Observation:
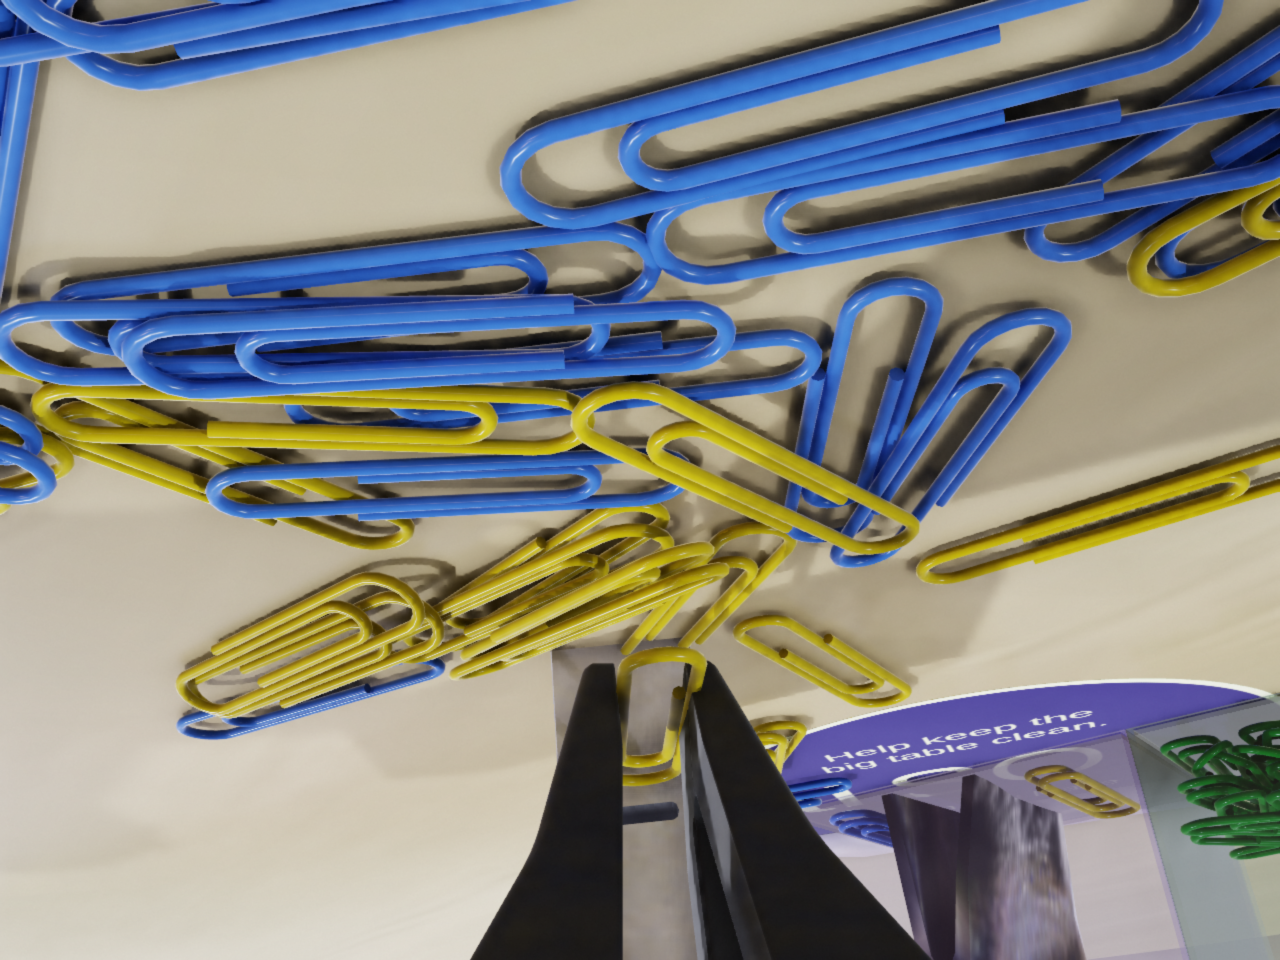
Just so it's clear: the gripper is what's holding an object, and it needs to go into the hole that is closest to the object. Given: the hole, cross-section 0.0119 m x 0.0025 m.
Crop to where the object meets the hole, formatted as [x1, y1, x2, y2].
[530, 690, 700, 860]
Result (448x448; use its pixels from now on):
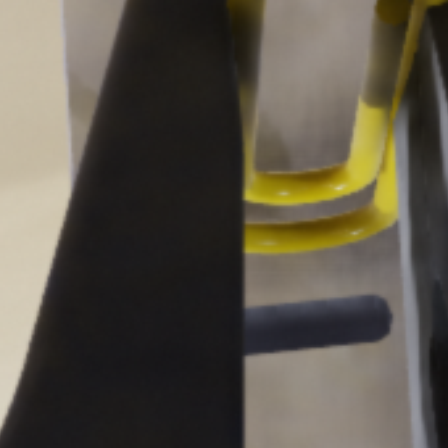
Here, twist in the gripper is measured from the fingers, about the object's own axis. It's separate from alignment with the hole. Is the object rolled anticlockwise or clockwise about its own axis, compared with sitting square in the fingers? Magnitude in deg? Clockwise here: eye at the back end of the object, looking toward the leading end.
2° anticlockwise
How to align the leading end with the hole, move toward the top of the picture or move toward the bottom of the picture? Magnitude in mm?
4.2 mm down
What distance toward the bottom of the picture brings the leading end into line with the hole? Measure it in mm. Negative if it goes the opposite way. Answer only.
4.2
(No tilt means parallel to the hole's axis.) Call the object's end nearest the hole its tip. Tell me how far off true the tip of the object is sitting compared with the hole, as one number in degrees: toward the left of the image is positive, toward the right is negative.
5°
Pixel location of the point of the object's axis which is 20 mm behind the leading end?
(305, 130)
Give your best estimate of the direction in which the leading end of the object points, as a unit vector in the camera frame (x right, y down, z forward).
[-0.03, 0.48, 0.88]
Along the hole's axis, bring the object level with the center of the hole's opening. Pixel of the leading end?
(293, 246)
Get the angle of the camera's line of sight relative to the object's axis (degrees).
15
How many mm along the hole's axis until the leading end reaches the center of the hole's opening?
Hard to tell from nearly end-on: roughly 0 to 10 mm. A side view would settle it.
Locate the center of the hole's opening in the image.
(279, 328)
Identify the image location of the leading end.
(292, 240)
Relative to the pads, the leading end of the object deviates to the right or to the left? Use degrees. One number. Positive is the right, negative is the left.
1
